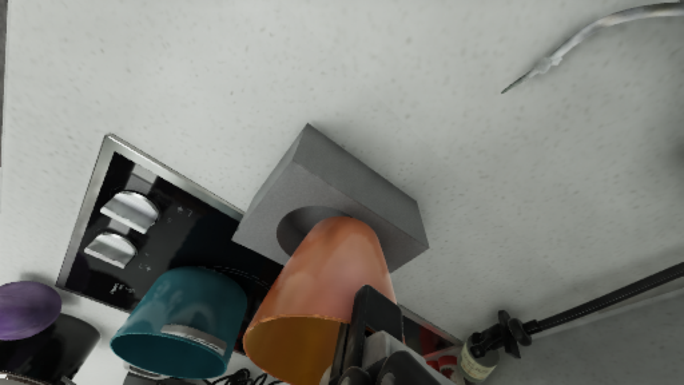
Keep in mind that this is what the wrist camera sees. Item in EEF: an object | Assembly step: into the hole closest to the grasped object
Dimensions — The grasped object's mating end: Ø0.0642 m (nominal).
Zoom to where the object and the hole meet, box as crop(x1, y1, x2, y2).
crop(190, 125, 450, 385)
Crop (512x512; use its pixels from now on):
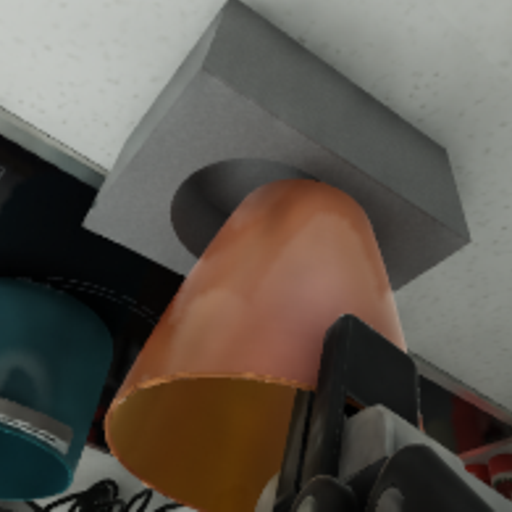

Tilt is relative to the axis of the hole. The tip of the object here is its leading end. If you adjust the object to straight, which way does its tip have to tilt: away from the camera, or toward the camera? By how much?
Toward the camera, 2 degrees

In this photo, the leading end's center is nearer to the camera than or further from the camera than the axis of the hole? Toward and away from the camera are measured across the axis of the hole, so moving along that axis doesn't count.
Nearer

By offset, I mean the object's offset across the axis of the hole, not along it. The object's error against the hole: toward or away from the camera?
Toward
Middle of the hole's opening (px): [257, 225]
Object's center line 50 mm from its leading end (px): [281, 356]
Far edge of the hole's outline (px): [253, 279]
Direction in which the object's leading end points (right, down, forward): [0.13, -0.57, 0.81]
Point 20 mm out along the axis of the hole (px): [250, 269]
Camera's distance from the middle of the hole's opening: 19.5 cm
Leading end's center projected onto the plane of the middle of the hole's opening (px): [303, 224]
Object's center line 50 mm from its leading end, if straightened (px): [294, 361]
